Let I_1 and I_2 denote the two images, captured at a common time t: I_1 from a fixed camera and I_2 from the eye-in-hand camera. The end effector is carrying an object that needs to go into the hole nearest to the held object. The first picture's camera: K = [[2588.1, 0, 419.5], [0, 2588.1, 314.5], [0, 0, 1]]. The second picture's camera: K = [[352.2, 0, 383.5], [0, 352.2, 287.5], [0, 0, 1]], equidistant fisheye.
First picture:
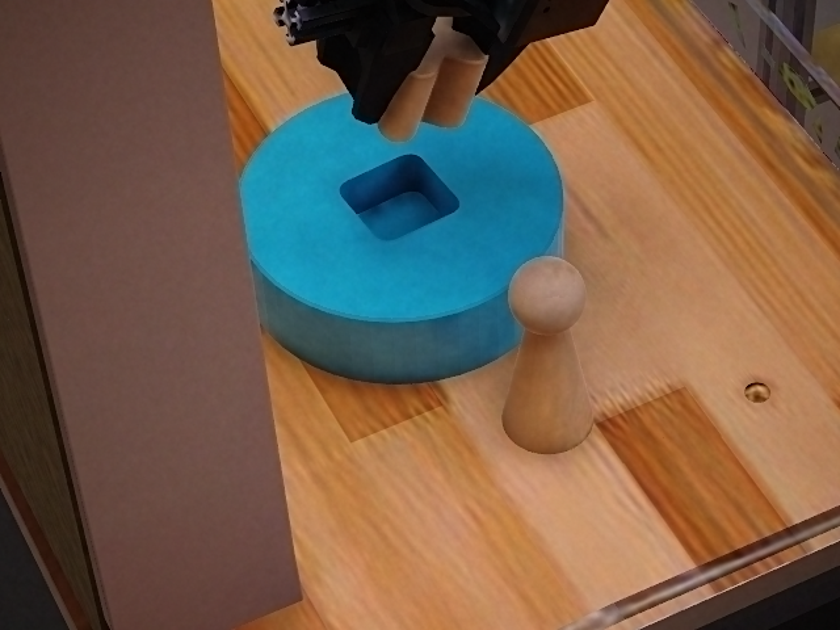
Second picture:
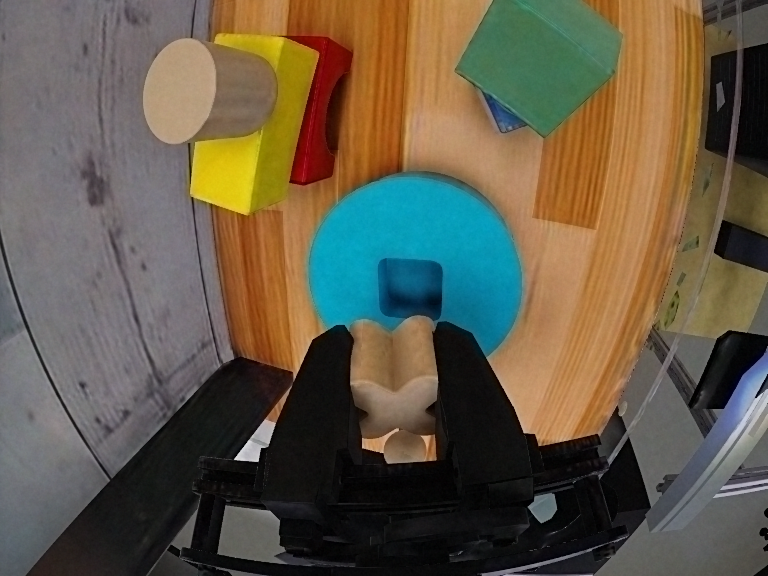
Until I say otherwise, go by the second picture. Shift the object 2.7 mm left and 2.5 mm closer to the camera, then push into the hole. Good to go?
Not yet. Swing the object's back end 17° left and 3° closer to the camera, pivoting on its leading end. Then make that move, and guide it straight in.
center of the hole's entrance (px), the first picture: (399, 196)
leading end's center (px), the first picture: (404, 101)
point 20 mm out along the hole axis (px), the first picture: (395, 145)
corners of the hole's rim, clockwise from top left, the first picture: (333, 187), (414, 149), (465, 206), (383, 246)
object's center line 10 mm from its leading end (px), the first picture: (413, 74)
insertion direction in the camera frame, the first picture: [0.04, 0.66, 0.75]
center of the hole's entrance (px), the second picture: (409, 290)
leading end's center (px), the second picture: (393, 349)
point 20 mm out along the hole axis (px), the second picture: (399, 313)
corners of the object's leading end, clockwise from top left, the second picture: (346, 320), (434, 313), (433, 374), (358, 380)
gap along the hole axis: 38.5 mm
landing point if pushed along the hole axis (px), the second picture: (413, 297)
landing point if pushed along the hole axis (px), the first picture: (410, 201)
